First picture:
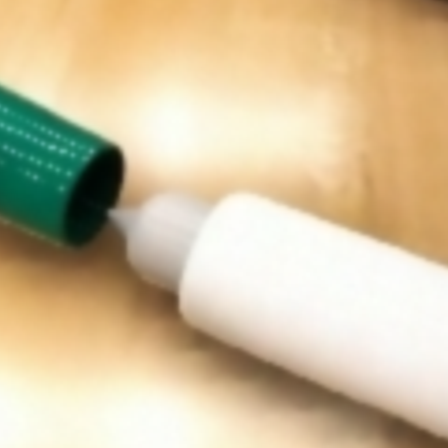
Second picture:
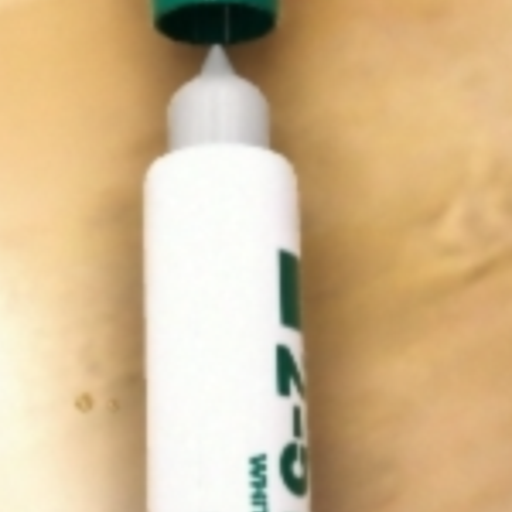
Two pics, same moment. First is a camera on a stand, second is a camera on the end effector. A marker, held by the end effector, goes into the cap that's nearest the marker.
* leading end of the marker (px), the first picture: (109, 213)
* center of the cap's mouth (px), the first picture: (95, 197)
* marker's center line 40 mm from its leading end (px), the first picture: (396, 331)
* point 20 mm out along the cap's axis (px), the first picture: (229, 260)
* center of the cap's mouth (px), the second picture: (215, 24)
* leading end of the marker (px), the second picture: (216, 46)
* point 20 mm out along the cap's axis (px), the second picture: (218, 187)
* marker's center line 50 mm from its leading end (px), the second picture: (228, 468)
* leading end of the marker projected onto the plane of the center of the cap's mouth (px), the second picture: (216, 29)
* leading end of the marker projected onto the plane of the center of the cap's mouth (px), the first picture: (95, 206)

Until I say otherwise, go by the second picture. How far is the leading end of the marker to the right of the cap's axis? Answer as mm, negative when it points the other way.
0.0

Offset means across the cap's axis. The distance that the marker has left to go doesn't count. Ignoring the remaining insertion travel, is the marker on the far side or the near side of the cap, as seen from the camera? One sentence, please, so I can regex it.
It is on the far side.

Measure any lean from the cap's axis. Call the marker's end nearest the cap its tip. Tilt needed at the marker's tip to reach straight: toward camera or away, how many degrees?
Toward, 3°

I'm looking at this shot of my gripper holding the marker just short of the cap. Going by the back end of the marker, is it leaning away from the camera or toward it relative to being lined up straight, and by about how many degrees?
Toward the camera, 3°

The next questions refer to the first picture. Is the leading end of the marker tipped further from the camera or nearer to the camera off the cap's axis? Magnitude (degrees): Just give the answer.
further, 2°

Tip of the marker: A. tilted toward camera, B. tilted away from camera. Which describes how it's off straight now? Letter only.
B
